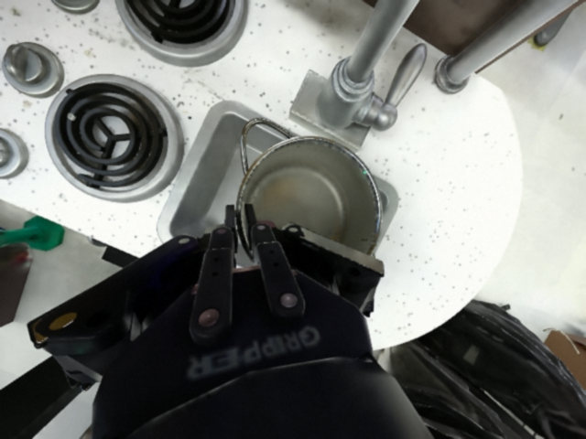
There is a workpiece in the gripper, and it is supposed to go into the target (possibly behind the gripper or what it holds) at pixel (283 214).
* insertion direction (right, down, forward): [-0.08, -0.07, 0.99]
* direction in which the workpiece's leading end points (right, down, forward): [-0.26, 0.00, 0.96]
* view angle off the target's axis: 3°
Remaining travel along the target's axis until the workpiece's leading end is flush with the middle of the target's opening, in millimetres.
Can't tell exactly when looking along the axis: roughly 2 to 26 mm. A look from the side would help.
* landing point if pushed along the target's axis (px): (295, 215)
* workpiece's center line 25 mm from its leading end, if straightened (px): (298, 216)
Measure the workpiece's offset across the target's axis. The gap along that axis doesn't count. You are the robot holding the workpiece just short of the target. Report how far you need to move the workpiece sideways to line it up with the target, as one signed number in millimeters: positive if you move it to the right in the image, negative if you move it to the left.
-14.1 mm
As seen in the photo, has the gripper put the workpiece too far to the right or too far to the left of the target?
It has put it too far to the right.
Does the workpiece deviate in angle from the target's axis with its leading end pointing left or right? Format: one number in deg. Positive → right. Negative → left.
-11
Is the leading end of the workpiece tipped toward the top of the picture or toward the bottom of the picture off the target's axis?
down
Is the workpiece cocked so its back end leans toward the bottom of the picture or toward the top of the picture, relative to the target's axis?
up
